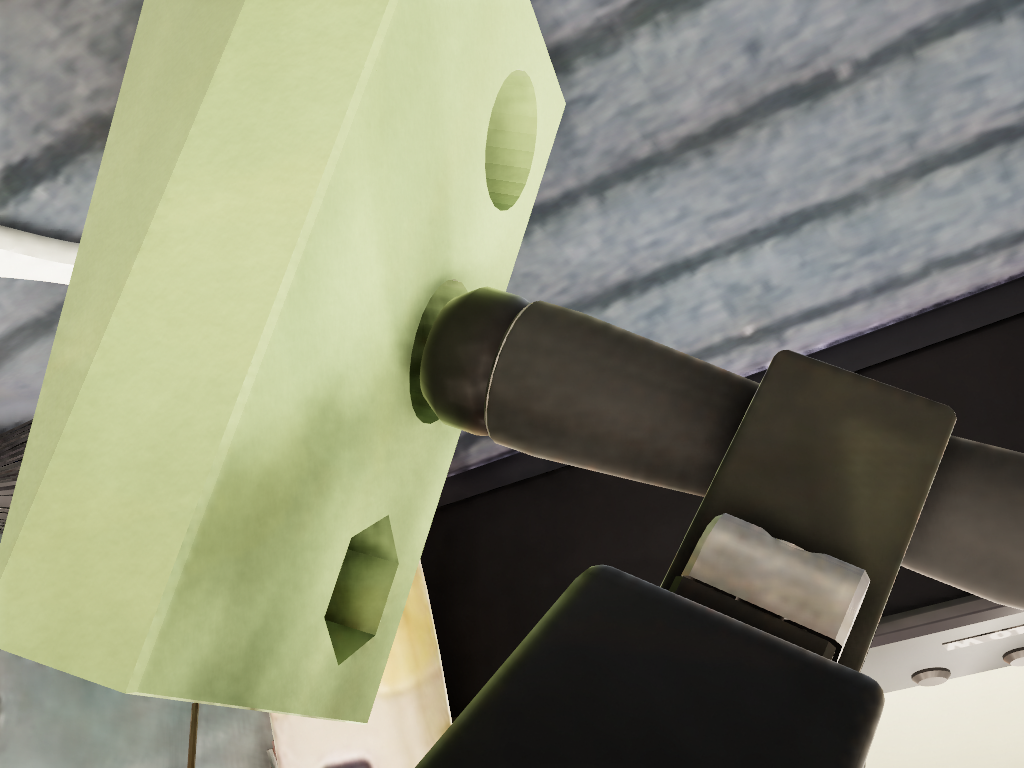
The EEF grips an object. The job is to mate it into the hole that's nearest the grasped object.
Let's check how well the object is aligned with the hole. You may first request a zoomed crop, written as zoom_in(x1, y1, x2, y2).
zoom_in(250, 130, 750, 630)
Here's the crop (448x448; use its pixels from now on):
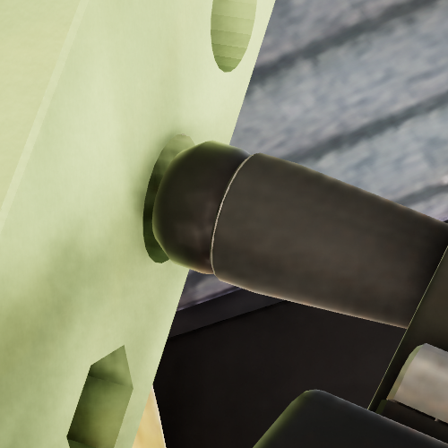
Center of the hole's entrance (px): (172, 198)
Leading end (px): (167, 193)
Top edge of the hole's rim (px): (185, 133)
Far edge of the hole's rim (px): (195, 203)
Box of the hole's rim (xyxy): [142, 133, 199, 263]
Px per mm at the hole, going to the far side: 2.3
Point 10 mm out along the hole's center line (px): (227, 210)
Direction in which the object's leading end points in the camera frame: [-0.90, -0.29, 0.32]
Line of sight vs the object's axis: 67°
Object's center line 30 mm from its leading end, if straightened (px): (345, 230)
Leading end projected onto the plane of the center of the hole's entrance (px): (158, 191)

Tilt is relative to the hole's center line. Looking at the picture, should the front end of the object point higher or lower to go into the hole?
lower

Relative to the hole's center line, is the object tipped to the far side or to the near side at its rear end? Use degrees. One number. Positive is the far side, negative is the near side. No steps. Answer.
0

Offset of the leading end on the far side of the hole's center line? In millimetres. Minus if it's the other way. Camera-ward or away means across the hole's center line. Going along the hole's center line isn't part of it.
-6
